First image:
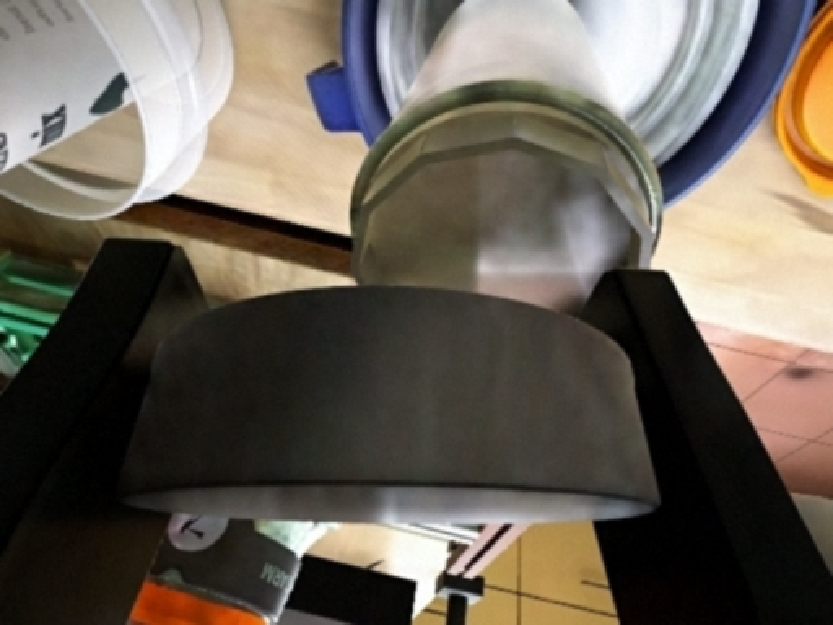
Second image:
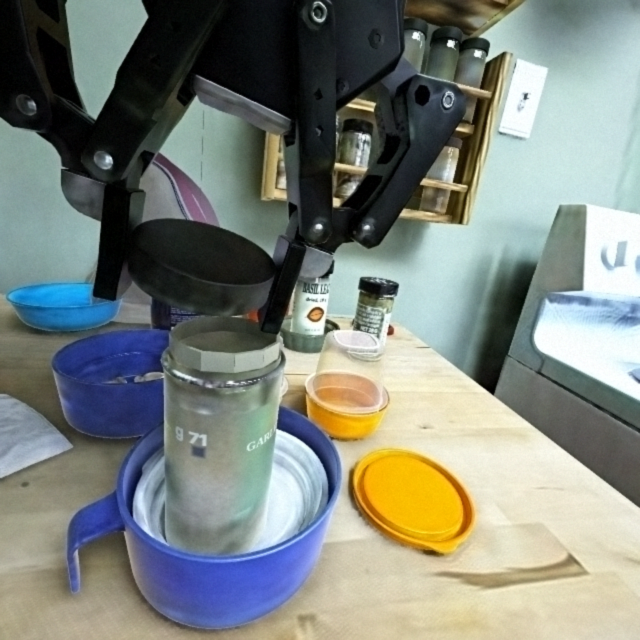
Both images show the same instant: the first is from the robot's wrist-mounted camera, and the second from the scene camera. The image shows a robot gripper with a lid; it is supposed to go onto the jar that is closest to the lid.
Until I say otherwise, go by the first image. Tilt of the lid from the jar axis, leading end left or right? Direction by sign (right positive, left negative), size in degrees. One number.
-9

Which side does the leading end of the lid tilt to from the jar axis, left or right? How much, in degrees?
9 degrees left

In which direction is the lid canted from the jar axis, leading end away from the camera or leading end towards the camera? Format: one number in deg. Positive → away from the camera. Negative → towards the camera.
-17

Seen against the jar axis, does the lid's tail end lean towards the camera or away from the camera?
away
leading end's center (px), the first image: (397, 397)
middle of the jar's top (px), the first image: (491, 283)
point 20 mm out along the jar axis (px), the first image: (483, 393)
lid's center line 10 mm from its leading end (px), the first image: (393, 489)
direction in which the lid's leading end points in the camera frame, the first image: [0.01, -0.88, 0.47]
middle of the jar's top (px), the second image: (228, 332)
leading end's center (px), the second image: (203, 277)
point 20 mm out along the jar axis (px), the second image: (230, 284)
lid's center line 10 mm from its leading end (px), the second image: (209, 254)
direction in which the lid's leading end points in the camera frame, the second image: [-0.37, 0.80, 0.48]
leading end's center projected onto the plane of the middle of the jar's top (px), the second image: (202, 332)
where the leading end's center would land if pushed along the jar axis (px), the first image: (426, 276)
